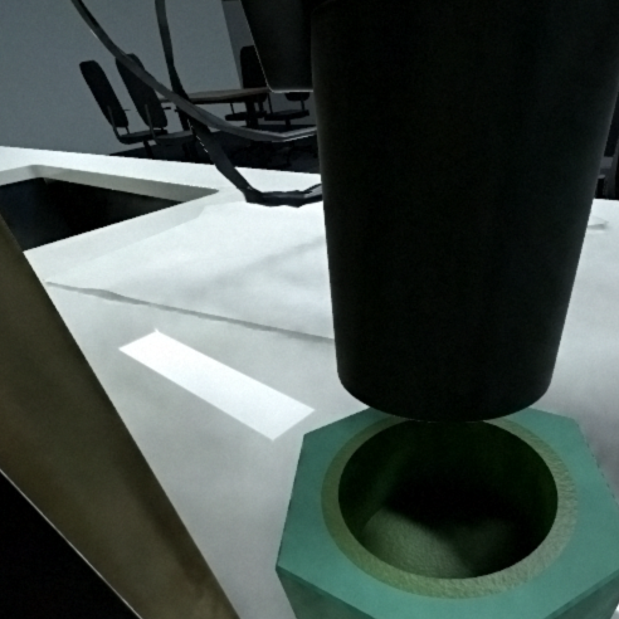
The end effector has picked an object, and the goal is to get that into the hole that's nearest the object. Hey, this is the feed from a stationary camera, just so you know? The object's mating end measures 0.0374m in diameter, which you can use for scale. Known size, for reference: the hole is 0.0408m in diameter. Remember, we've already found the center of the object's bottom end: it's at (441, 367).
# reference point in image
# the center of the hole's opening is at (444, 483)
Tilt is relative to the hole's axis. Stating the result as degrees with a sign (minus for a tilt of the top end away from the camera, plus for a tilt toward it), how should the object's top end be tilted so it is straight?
+6°
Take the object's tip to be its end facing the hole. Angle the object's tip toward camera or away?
away
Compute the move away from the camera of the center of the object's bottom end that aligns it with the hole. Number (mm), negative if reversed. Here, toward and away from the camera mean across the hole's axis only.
-10.5
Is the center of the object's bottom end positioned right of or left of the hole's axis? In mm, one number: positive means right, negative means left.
-0.9
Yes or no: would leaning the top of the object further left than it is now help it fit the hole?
yes
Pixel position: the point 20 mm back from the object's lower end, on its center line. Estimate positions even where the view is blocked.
(449, 249)
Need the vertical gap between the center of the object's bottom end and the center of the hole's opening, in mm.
19.1
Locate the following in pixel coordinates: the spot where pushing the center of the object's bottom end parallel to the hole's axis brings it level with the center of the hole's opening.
(440, 445)
